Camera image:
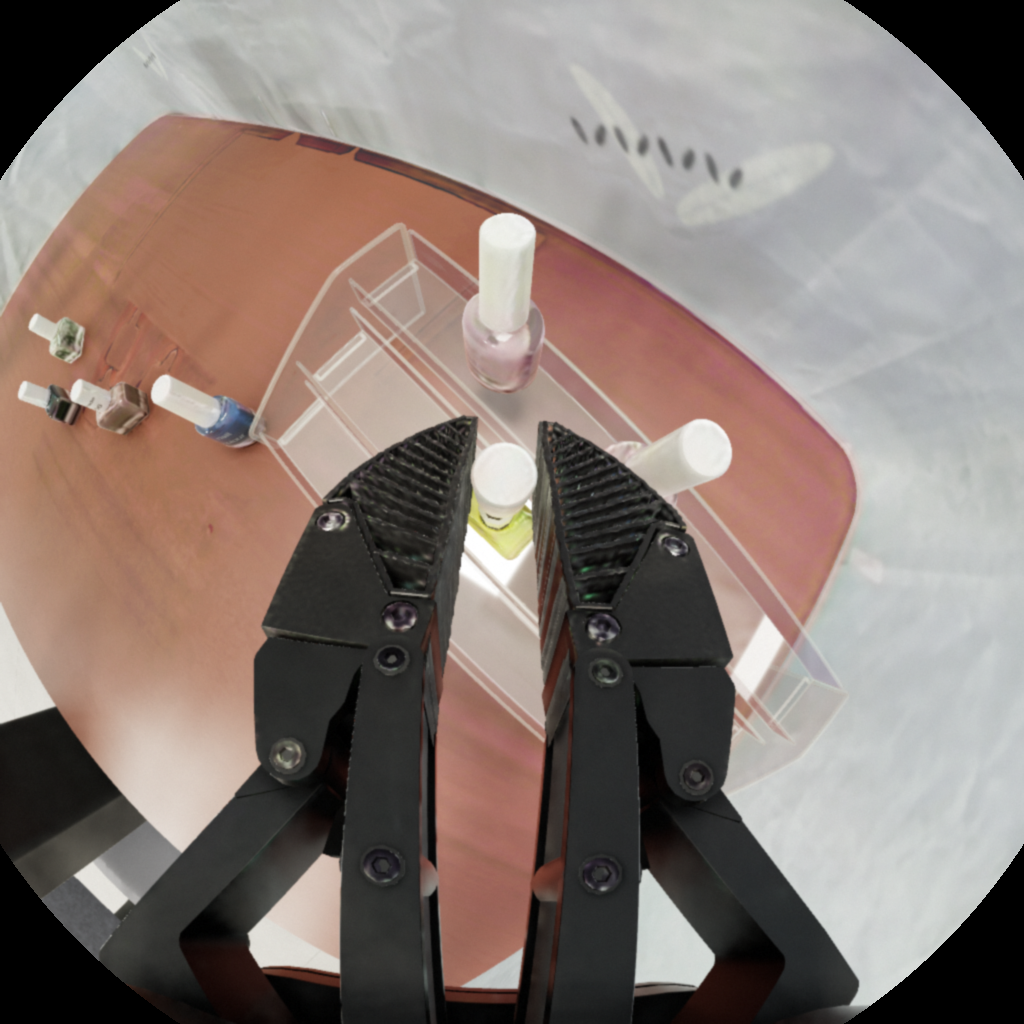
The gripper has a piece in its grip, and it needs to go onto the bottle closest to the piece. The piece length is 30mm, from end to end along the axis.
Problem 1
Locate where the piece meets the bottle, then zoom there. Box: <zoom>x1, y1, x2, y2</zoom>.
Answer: <zoom>460, 450, 580, 570</zoom>
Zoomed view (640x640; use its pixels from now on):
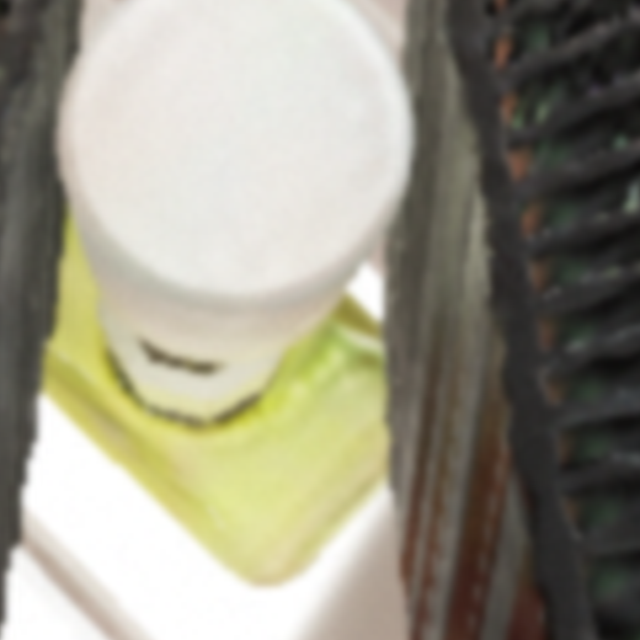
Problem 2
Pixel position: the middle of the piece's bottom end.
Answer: (222, 221)
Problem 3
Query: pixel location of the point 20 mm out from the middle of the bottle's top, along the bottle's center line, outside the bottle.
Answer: (198, 261)
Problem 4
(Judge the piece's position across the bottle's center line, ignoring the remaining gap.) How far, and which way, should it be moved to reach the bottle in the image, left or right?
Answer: 1 mm left
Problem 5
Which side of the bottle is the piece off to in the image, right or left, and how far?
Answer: Right, 1 mm
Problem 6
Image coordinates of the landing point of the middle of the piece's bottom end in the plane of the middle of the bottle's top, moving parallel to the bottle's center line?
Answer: (220, 235)
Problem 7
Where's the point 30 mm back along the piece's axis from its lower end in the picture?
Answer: (236, 129)
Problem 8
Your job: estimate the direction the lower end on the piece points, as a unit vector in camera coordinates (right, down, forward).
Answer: [-0.05, 0.09, 1.00]
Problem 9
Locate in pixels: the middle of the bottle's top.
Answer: (197, 298)
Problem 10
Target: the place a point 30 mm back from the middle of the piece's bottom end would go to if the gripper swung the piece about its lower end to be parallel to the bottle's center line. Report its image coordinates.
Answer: (232, 133)
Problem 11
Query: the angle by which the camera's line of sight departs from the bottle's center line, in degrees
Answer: 5°
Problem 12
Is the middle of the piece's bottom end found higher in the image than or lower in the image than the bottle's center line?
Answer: higher
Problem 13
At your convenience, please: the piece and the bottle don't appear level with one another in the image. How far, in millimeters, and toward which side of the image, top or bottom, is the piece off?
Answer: Toward the top, 4 mm
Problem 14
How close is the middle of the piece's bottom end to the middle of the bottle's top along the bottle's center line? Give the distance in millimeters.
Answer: Hard to tell when looking along the axis: about 3 to 17 mm. A look from the side would help.
